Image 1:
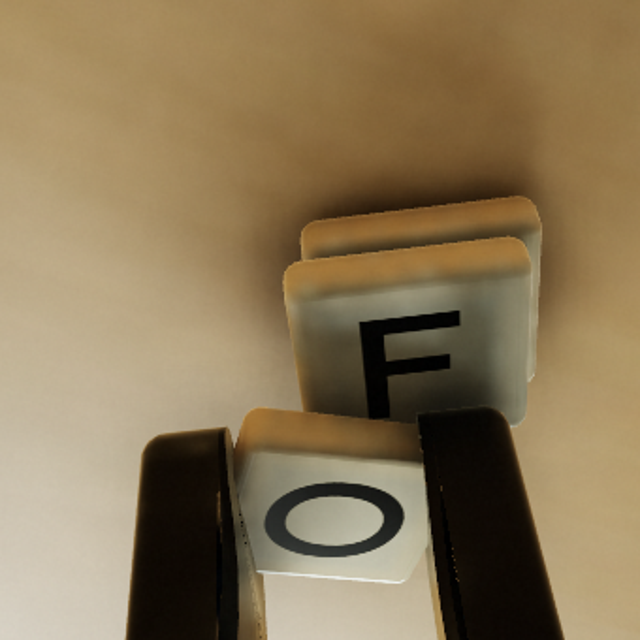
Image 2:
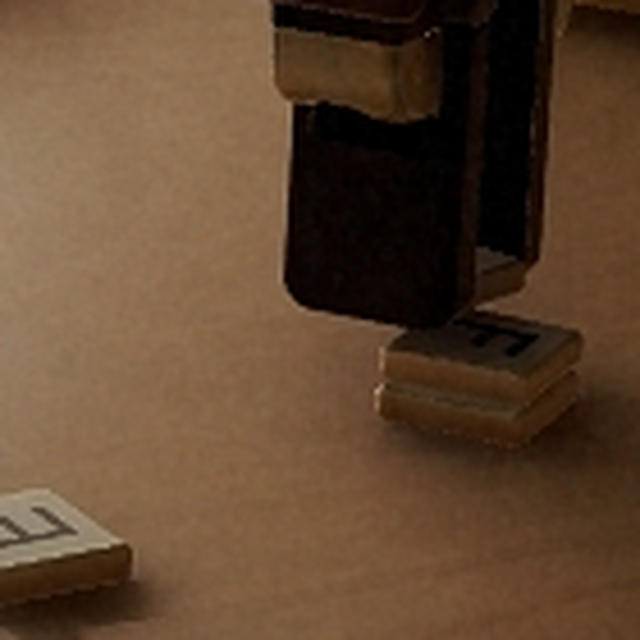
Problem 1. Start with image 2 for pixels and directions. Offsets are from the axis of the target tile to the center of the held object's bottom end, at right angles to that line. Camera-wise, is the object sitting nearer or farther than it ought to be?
farther
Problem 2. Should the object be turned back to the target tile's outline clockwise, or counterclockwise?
counterclockwise
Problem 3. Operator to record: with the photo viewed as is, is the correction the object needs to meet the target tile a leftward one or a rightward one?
Rightward
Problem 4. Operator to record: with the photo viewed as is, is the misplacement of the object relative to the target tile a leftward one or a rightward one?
Leftward
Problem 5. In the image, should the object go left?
No
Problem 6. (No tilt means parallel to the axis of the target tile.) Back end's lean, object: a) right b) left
b
